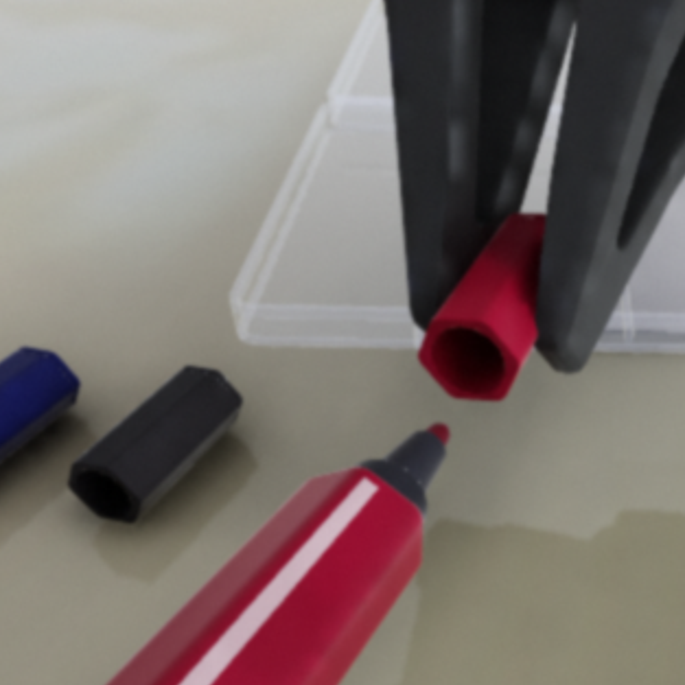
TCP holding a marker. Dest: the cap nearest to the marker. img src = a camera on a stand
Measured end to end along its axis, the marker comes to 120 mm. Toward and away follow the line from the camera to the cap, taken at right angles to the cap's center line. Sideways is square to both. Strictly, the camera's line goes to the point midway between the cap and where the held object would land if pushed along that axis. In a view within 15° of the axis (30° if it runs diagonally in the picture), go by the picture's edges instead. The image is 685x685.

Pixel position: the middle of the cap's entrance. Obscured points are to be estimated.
[467, 361]
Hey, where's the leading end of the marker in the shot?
[445, 426]
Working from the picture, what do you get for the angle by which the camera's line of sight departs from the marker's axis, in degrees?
35
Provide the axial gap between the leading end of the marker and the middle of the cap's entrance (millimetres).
13.7
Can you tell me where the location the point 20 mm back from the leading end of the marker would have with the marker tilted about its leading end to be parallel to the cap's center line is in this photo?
[354, 573]
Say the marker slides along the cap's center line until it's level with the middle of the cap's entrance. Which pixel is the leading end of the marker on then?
[492, 349]
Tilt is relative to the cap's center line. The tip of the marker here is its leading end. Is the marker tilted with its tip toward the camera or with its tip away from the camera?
It's tilted 9° with its tip away from the camera.
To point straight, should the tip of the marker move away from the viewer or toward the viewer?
toward
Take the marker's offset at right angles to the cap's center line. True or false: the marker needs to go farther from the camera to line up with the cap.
True
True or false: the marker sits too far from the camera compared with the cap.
False
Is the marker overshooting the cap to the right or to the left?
right
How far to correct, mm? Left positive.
1.5 mm
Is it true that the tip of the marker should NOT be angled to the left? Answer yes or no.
no
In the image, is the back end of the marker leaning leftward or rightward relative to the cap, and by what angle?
Leftward, 5°
